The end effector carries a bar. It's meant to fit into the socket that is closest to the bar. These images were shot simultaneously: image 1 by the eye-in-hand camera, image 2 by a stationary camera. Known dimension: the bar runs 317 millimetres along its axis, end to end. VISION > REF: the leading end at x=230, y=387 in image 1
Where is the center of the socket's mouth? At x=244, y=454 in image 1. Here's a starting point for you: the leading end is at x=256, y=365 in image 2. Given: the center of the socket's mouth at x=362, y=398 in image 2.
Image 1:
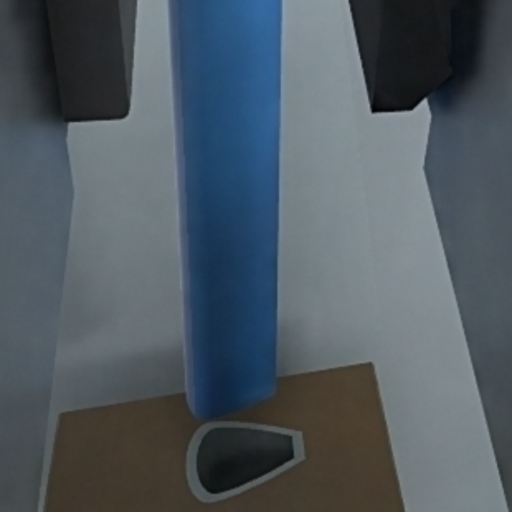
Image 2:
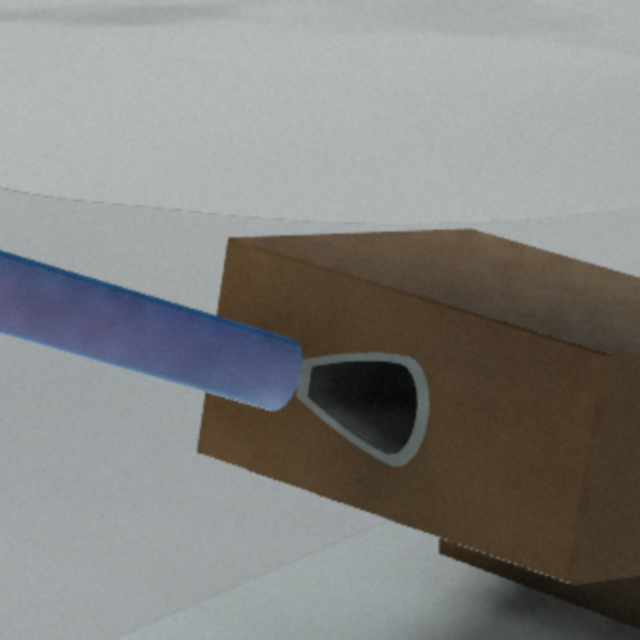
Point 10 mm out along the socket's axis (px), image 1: x=236, y=400
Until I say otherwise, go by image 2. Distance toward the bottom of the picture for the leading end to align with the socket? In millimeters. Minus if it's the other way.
4
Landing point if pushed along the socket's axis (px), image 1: x=245, y=486
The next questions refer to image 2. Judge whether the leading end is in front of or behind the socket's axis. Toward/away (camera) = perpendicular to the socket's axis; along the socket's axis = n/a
In front
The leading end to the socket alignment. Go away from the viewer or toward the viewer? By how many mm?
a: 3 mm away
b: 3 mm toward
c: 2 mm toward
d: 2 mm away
d
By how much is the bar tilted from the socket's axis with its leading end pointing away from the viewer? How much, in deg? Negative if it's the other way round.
-2
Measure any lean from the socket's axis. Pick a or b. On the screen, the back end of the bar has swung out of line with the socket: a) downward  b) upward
b
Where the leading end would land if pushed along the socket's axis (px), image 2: x=370, y=358
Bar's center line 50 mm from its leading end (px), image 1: x=226, y=141
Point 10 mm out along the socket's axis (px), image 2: x=298, y=404
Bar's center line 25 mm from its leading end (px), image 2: x=78, y=313
